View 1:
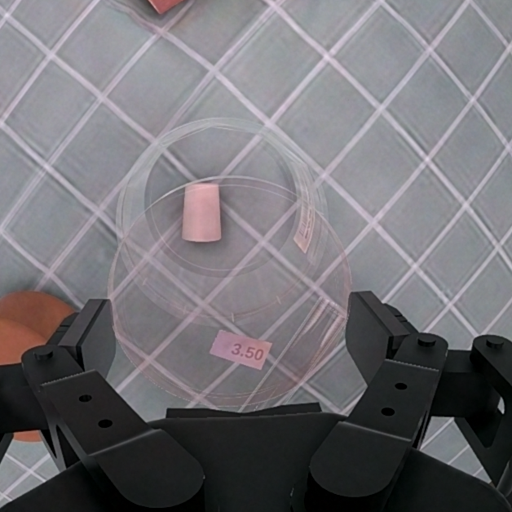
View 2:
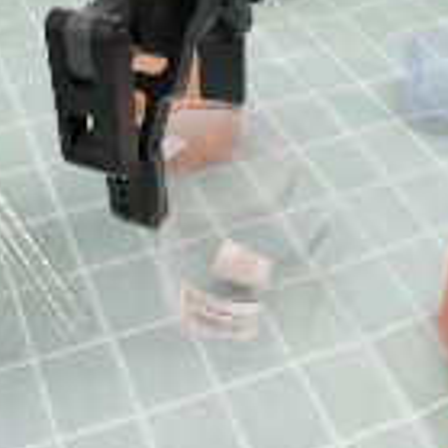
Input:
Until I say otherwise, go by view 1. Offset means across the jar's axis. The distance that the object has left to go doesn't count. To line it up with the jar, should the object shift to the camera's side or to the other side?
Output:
the camera's side
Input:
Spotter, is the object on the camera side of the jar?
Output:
No
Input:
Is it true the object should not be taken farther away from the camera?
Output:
Yes
